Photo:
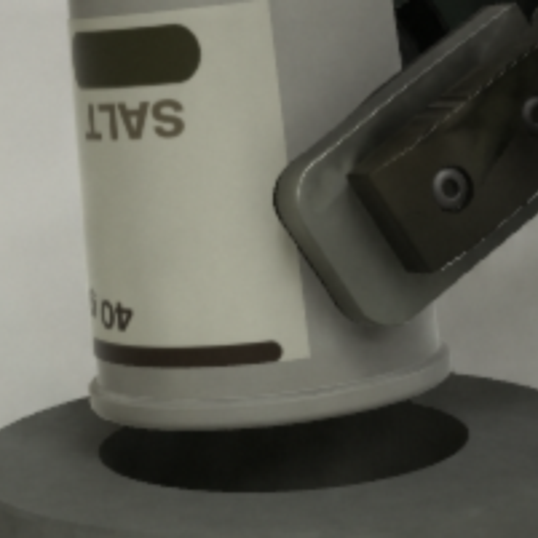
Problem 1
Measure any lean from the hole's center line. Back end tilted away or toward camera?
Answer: away

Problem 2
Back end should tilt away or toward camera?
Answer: toward

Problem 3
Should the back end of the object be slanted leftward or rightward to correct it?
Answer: It should be slanted rightward.

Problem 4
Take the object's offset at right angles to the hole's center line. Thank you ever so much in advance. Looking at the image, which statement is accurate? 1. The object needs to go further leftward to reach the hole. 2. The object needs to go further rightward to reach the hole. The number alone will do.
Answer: 2

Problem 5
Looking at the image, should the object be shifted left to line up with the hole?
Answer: No

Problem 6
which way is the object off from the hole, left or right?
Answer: left
